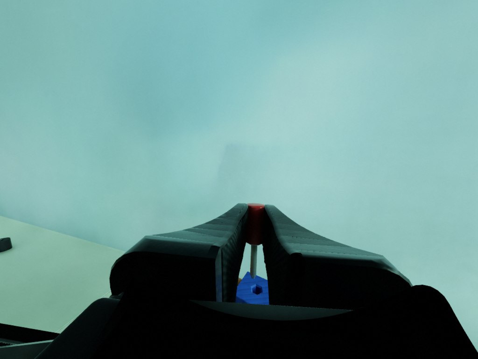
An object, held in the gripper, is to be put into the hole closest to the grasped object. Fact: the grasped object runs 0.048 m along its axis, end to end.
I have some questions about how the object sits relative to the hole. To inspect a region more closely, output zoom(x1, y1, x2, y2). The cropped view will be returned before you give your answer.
zoom(210, 210, 310, 310)
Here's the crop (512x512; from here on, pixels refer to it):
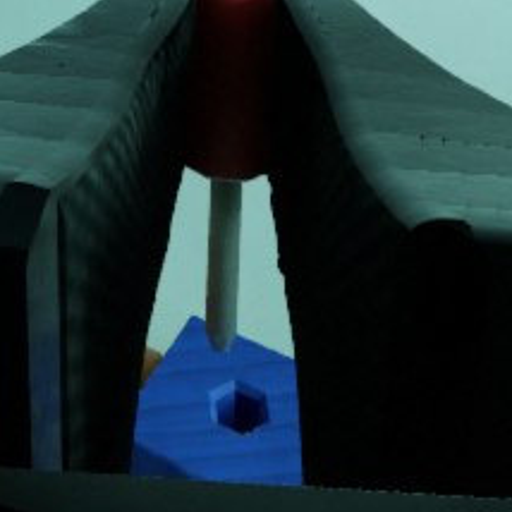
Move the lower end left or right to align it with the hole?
right
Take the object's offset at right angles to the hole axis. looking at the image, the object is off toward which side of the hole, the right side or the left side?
the left side
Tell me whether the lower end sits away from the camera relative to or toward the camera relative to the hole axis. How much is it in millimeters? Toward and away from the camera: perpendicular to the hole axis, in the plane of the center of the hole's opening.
away, 1.6 mm
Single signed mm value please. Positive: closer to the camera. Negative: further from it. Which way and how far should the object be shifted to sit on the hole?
1.6
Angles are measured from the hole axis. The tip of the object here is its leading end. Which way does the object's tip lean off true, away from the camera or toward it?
Toward
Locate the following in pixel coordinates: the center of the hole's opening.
[239, 406]
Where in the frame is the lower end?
[220, 349]
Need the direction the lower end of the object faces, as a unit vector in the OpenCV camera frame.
[-0.04, 1.00, 0.01]
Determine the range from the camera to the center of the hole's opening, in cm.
12.2 cm
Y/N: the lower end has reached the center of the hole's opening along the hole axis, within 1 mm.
no
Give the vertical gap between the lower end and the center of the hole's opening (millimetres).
6.4 mm
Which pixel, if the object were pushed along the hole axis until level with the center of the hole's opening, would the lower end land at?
[217, 392]
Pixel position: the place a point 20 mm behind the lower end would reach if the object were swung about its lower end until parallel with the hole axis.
[226, 205]
